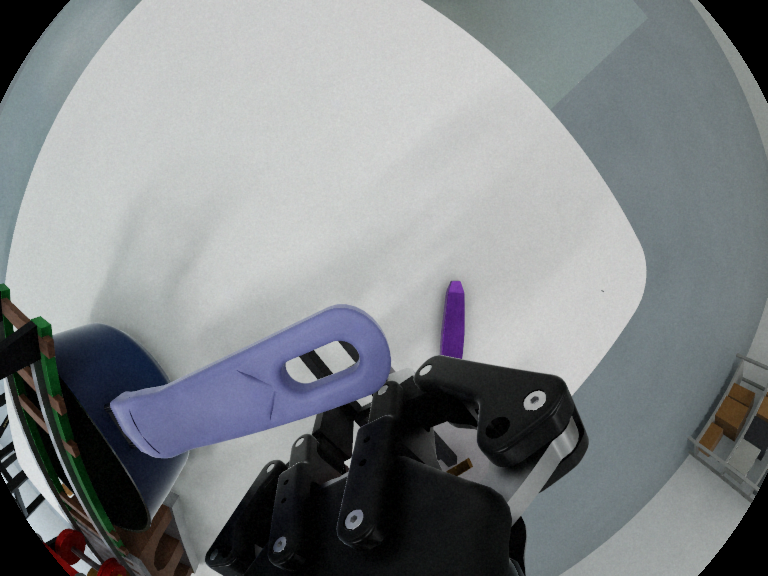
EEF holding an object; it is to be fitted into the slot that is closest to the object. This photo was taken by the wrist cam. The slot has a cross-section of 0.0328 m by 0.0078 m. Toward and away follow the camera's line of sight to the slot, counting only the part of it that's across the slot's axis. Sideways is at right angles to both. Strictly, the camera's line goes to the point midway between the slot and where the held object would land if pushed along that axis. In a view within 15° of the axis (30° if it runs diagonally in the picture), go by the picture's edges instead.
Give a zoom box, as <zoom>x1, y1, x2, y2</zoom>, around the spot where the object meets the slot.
<zoom>310, 330, 510, 530</zoom>
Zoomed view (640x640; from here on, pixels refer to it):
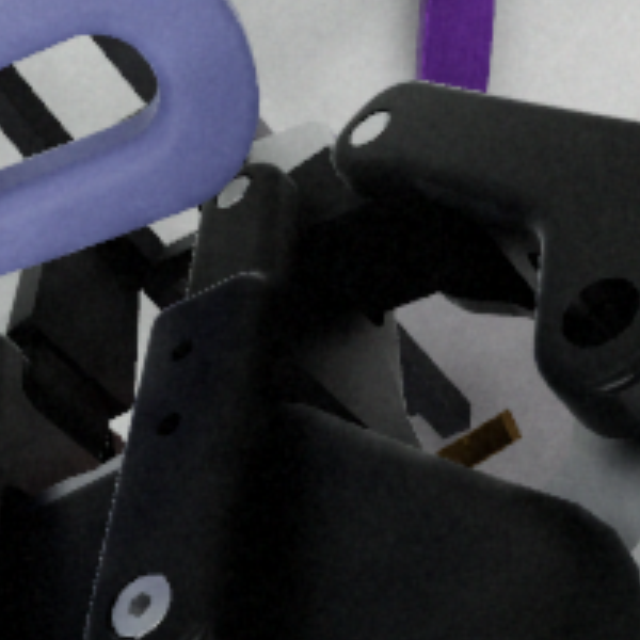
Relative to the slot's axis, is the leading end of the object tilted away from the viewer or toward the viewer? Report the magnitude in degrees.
toward, 5°
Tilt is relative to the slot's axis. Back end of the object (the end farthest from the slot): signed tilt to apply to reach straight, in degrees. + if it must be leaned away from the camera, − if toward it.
-5°
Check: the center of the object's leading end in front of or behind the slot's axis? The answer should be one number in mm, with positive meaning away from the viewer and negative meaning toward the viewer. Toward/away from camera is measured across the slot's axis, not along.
7
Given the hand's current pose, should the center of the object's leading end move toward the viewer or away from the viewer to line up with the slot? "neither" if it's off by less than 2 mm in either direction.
toward
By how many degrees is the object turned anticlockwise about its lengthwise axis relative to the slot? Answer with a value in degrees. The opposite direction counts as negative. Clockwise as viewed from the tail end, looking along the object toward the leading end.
-16
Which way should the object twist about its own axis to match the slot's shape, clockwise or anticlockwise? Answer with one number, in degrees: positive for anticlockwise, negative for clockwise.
16
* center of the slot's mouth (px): [433, 472]
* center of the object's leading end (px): [399, 443]
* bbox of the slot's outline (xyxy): [358, 414, 512, 526]
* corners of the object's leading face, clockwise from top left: [333, 453], [472, 403], [470, 429], [328, 479]
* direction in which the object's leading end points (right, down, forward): [0.60, 0.79, 0.08]
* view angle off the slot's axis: 44°
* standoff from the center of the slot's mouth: 6 mm
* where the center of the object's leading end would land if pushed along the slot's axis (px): [414, 457]
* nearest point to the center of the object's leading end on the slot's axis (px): [417, 458]
